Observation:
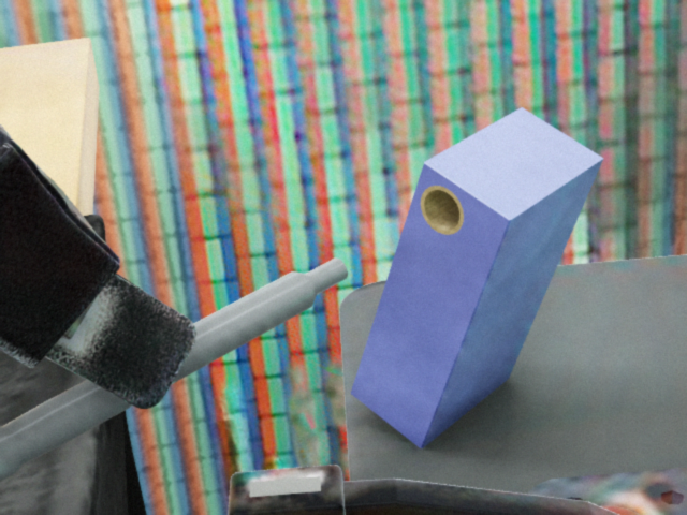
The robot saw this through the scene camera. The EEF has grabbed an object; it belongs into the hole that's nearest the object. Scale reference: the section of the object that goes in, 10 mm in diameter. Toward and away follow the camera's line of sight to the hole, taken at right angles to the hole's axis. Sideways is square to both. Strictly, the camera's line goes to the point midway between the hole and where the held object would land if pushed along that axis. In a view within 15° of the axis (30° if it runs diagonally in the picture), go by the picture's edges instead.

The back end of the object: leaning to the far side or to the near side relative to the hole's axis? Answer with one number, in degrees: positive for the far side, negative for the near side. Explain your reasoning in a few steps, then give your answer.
If it were straight, the object would be seen about 48° from end-on
It's seen about 58° from end-on
Its back end leans 58 - 48 = 10° to the far side, so its leading end points to the near side
=> 10

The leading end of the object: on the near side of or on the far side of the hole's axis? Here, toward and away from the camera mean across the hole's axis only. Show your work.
Leading end at [339, 268], hole at [441, 210]
Gap along the axis ≈ 32.7 mm
Pushed straight in, it lands at [417, 221]
Its miss has a component of 26.9 px to the far side
Scale that way ≈ 2.72 px/mm
Offset = 26.9 / 2.72 = 9.9 mm
=> far side
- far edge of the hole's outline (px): [428, 218]
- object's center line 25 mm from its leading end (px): [263, 310]
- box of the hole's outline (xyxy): [424, 189, 459, 230]
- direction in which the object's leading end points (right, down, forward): [0.74, -0.40, 0.54]
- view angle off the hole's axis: 43°
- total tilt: 9°
